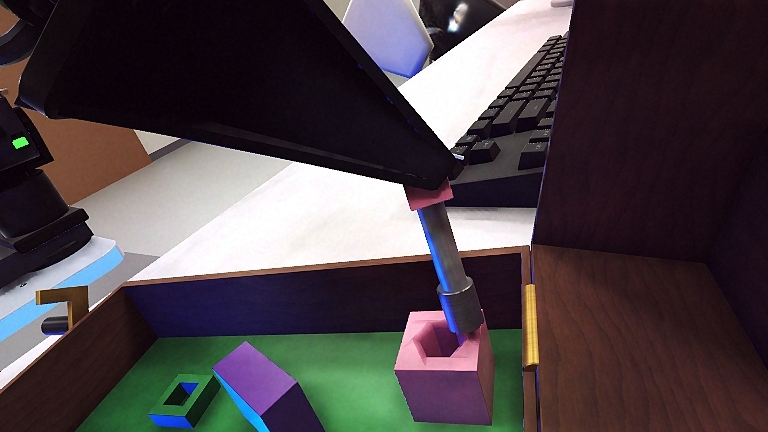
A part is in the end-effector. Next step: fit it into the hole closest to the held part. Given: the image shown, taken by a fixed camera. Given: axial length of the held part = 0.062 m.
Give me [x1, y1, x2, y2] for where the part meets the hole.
[350, 200, 560, 410]
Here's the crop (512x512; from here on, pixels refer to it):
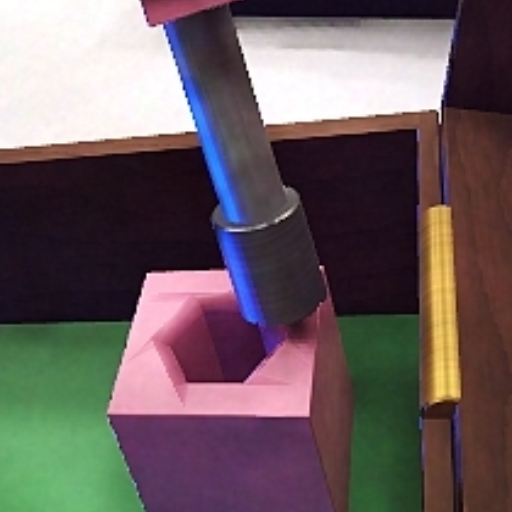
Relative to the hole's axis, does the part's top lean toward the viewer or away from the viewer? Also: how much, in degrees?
12.4 deg away
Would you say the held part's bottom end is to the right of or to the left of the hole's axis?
Right
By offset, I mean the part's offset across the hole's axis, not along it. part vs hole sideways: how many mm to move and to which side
9.5 mm, left
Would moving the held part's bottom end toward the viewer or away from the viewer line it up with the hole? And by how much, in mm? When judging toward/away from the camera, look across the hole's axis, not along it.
2.2 mm away
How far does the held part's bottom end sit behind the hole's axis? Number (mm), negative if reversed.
-2.2
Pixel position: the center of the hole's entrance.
(218, 336)
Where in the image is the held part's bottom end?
(284, 301)
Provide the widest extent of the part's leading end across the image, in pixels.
89
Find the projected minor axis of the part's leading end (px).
47
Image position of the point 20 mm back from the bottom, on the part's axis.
(241, 163)
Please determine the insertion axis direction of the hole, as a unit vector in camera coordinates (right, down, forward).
[0.28, 0.85, 0.45]
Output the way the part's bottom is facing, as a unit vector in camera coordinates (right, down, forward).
[0.31, 0.92, 0.25]
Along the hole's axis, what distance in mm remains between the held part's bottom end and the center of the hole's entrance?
4.9 mm
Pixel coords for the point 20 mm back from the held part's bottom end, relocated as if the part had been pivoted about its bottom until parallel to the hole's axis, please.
(251, 179)
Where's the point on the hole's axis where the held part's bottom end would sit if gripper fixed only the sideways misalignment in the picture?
(210, 309)
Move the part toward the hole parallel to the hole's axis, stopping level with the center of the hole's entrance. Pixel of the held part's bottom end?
(291, 329)
